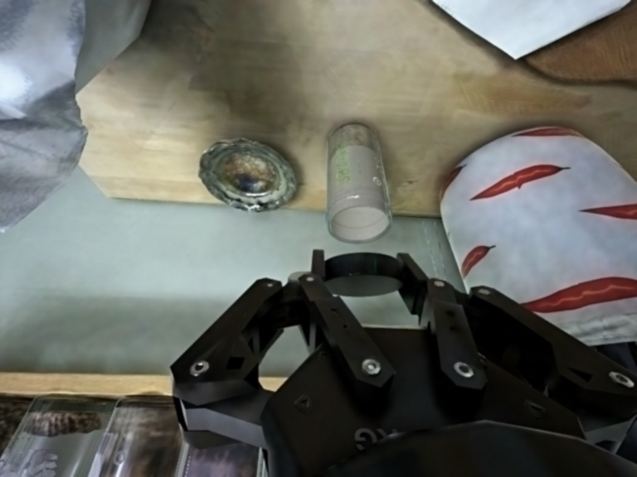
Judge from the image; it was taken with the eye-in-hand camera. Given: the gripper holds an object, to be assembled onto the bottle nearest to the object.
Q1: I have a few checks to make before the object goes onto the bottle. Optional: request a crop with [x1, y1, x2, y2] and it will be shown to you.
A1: [280, 170, 420, 310]
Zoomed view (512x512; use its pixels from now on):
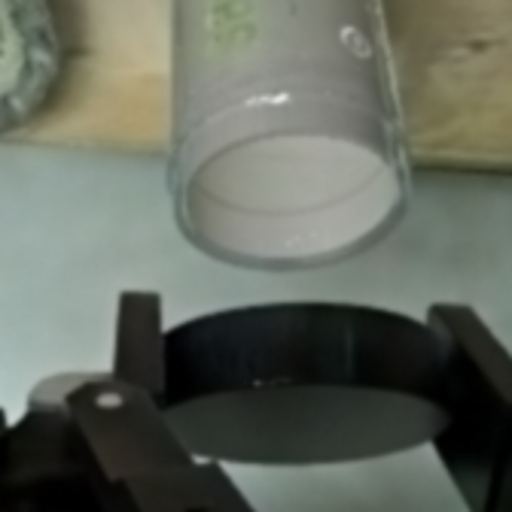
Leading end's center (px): (292, 359)
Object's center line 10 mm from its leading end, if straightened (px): (296, 411)

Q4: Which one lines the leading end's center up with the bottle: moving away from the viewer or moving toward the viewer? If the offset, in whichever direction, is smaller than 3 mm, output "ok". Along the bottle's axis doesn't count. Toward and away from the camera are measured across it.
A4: ok

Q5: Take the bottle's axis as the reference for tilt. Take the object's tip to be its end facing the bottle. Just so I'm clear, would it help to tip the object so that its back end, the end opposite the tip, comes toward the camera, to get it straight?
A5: Yes

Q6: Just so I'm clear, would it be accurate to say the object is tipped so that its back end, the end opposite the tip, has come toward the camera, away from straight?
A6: No
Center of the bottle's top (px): (289, 207)
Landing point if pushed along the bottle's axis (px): (279, 204)
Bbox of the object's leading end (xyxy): [146, 301, 443, 402]

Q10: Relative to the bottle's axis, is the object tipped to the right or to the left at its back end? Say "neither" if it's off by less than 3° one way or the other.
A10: neither
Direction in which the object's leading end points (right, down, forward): [0.02, -0.90, 0.44]
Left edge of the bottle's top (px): (172, 217)
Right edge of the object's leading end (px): (444, 352)
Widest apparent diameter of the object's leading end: 298 px
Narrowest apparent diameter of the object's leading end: 101 px
